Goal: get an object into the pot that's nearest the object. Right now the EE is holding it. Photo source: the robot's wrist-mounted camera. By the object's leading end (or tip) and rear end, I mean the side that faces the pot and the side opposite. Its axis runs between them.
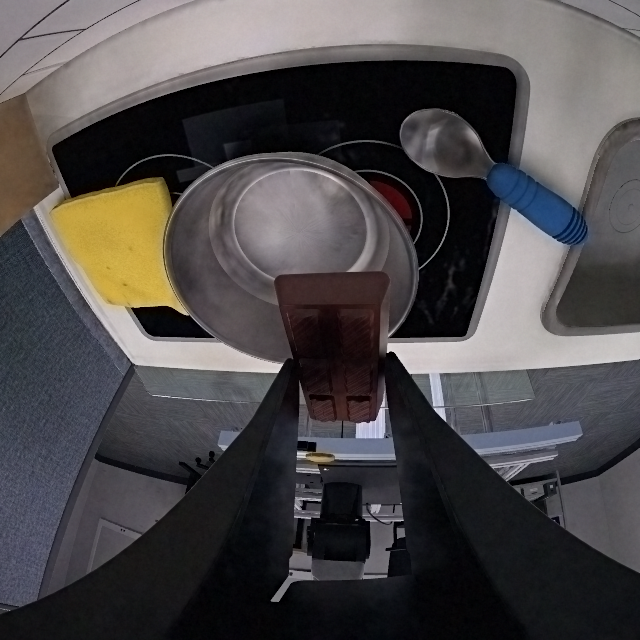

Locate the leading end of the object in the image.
(339, 350)
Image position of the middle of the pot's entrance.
(284, 286)
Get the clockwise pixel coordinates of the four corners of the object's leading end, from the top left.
(272, 274), (390, 270), (383, 400), (306, 399)
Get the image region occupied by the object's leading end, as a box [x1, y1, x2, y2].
[272, 270, 390, 400]
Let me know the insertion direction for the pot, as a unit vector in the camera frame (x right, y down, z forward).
[0.09, -0.72, 0.69]
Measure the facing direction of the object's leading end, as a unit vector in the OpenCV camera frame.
[0.09, -0.71, 0.70]
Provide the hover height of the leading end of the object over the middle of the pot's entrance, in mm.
34 mm
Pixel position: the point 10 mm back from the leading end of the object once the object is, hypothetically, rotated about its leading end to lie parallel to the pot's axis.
(337, 373)
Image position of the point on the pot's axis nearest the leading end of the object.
(269, 346)
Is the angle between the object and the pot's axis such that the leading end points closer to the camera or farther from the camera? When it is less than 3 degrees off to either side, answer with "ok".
ok
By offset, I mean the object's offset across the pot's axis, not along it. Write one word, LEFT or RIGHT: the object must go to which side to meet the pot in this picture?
LEFT
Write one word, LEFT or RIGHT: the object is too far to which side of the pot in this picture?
RIGHT
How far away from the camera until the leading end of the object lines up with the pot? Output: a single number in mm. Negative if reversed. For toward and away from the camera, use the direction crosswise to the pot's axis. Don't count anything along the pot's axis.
4
